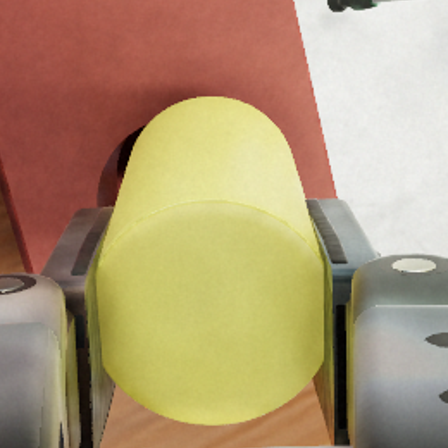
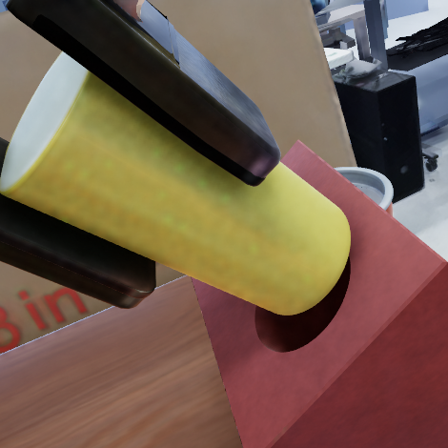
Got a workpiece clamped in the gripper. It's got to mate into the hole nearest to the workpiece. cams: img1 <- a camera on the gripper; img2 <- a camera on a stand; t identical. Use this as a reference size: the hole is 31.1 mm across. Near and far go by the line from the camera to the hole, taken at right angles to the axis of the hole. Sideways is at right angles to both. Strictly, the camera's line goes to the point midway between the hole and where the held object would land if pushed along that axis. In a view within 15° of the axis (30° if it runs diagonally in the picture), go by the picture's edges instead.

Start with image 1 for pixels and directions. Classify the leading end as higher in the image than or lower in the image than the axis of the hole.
Higher
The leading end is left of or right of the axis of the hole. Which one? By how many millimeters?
Right, 5.3 mm
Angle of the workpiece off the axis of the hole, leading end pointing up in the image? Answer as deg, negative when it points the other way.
8
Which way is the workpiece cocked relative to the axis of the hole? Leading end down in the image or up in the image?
Up
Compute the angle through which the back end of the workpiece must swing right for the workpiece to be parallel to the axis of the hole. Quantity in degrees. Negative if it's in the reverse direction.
0
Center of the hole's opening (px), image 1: (181, 202)
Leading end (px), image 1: (210, 178)
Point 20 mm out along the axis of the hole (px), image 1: (177, 223)
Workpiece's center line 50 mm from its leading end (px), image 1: (210, 287)
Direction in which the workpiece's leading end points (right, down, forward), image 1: [0.06, -0.34, 0.94]
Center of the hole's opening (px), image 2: (299, 290)
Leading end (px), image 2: (300, 256)
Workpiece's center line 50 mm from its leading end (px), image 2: (104, 140)
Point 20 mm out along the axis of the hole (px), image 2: (236, 251)
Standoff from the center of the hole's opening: 3.9 mm
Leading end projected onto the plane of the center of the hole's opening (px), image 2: (311, 264)
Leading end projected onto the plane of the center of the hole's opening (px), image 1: (210, 175)
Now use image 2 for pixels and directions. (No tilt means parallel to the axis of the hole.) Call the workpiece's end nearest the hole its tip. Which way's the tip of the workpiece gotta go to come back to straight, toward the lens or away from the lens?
Toward
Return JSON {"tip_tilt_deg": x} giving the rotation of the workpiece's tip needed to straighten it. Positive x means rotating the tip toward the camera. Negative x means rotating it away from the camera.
{"tip_tilt_deg": 7}
